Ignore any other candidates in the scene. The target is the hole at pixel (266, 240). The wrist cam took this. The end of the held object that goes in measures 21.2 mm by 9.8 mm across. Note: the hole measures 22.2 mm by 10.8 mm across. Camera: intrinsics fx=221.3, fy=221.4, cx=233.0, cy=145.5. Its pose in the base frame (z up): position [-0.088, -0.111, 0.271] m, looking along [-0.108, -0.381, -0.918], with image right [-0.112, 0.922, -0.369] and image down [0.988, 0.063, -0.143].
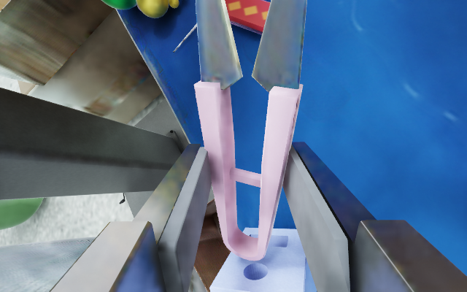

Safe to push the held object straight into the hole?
No. Tilt the held object's tail end 6.5° to the left and 27.8° further from the camera, pivoting on its leading end. Twist it 5.4° anticlockwise, as seen from its tail end. Shift the held object 10.6 mm to the right and 17.7 mm further from the camera. Then push it straight in.
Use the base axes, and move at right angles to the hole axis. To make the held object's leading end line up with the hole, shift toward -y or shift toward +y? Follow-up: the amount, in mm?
+y, 3.4 mm
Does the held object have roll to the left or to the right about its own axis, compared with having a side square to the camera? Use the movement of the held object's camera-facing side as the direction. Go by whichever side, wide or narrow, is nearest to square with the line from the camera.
Left
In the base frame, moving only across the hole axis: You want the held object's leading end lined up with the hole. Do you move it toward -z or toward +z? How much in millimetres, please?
-z, 19.3 mm
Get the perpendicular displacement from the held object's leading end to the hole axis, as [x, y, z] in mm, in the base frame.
[-6.5, 3.4, -19.3]
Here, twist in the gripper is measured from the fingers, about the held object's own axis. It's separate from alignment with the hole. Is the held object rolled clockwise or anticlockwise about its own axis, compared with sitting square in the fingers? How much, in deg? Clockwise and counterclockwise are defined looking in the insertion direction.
Clockwise, 22.0°
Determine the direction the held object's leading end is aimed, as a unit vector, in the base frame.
[0.76, -0.13, -0.64]
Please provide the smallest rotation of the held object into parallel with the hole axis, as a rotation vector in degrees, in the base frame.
[8, -23, 15]
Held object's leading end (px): [246, 249]
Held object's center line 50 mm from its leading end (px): [246, 163]
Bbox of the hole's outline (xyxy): [244, 234, 289, 247]
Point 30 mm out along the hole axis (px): [259, 186]
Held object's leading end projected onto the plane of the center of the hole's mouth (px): [248, 263]
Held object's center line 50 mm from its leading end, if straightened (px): [230, 141]
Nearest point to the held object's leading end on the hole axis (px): [265, 228]
